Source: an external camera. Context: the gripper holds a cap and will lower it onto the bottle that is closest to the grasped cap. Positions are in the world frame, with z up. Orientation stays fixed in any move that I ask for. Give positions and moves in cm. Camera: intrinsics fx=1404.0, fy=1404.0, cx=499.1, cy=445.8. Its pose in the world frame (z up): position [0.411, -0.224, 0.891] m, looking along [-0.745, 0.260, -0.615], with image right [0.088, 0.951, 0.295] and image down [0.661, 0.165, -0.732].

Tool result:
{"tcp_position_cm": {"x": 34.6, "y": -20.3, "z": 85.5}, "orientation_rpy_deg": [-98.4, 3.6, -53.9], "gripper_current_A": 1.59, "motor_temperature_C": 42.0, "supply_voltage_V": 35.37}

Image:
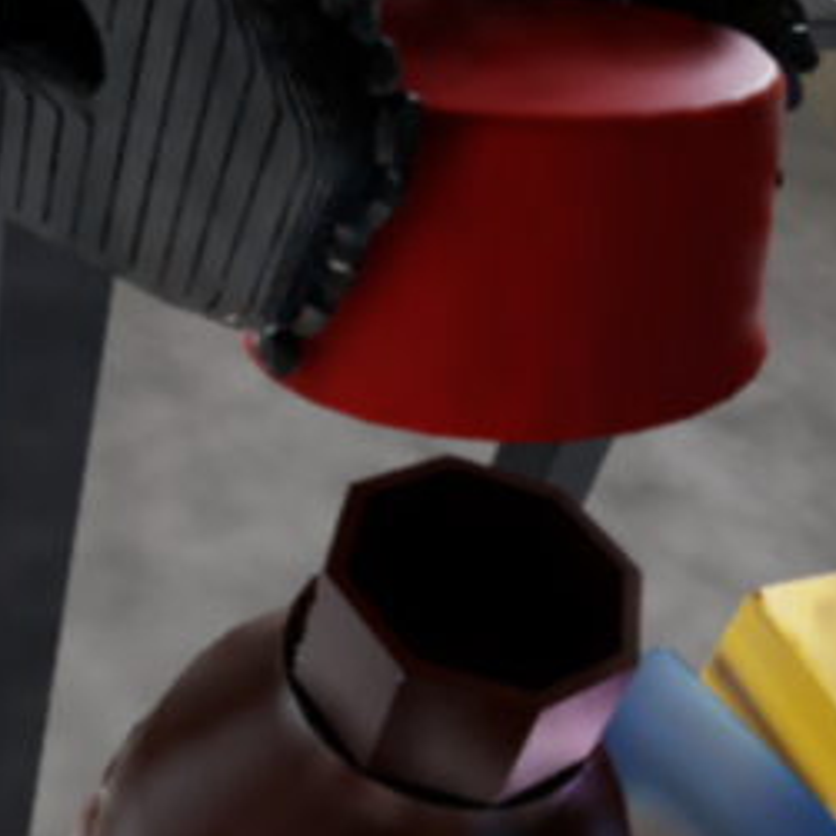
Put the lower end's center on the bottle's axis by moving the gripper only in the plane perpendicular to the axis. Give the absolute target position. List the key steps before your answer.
Now at {"x": 34.6, "y": -20.3, "z": 85.5}
Move by {"x": -0.3, "y": 0.7, "z": 0.0}
x: 34.6 - 0.3 = 34.3
y: -20.3 + 0.7 = -19.6
z: 85.5 + 0.0 = 85.5
Final answer: {"x": 34.3, "y": -19.6, "z": 85.5}
